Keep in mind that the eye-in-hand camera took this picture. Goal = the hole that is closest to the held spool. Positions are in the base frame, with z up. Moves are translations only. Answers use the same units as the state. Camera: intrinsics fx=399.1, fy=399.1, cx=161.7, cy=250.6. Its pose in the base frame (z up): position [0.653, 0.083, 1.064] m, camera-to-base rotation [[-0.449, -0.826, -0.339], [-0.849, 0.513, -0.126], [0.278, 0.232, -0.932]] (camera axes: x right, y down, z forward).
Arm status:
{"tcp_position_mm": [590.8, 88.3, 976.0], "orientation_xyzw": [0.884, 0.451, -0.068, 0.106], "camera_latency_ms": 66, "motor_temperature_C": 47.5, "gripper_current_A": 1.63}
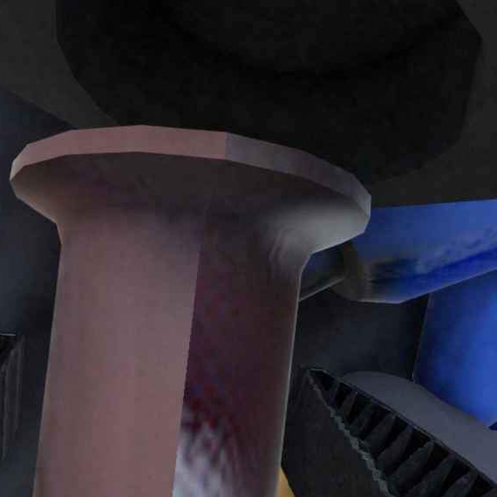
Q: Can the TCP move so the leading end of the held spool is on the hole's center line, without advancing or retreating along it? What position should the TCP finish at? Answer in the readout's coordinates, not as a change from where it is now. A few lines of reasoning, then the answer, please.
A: Now at [590.8, 88.3, 976.0]
Move by [4.4, -2.7, 16.2]
x: 590.8 + 4.4 = 595.2
y: 88.3 - 2.7 = 85.6
z: 976.0 + 16.2 = 992.2
=> [595.2, 85.6, 992.2]

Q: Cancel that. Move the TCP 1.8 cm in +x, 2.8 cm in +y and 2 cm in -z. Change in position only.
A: [18.0, 28.0, -20.0]
